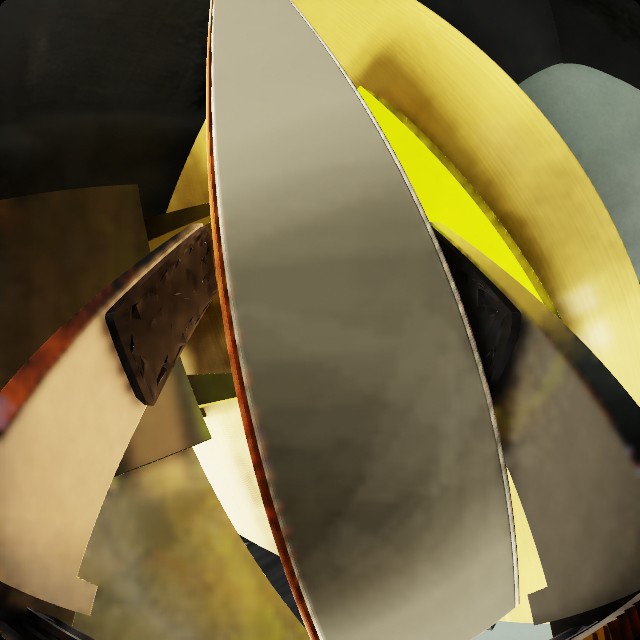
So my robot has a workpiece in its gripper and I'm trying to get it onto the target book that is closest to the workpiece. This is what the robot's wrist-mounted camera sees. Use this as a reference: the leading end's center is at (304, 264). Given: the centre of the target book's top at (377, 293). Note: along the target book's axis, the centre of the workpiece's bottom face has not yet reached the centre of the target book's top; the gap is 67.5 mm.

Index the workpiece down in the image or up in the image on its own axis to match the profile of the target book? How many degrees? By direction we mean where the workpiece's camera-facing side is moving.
up, 6°
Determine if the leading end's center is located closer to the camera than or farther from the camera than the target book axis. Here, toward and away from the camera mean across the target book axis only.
closer
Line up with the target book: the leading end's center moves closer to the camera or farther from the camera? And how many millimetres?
farther, 10.4 mm
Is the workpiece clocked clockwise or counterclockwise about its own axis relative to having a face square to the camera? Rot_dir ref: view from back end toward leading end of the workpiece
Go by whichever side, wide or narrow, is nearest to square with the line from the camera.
counterclockwise
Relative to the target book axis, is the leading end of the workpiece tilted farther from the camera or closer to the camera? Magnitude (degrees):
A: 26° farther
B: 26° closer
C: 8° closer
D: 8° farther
B
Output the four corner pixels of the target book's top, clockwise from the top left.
(359, 84), (591, 404), (377, 473), (253, 239)
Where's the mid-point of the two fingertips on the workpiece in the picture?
(315, 256)
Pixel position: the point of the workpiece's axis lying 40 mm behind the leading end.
(219, 275)
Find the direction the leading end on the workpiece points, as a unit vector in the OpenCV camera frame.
[0.94, -0.16, 0.30]
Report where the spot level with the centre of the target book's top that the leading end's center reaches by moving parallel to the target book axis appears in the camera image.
(384, 257)
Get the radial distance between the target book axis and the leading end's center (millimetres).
24.8 mm
